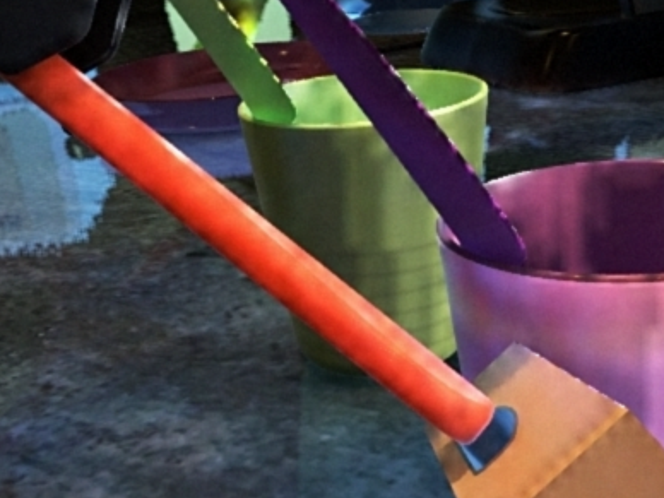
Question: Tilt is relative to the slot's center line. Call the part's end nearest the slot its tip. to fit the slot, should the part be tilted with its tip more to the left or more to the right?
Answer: left
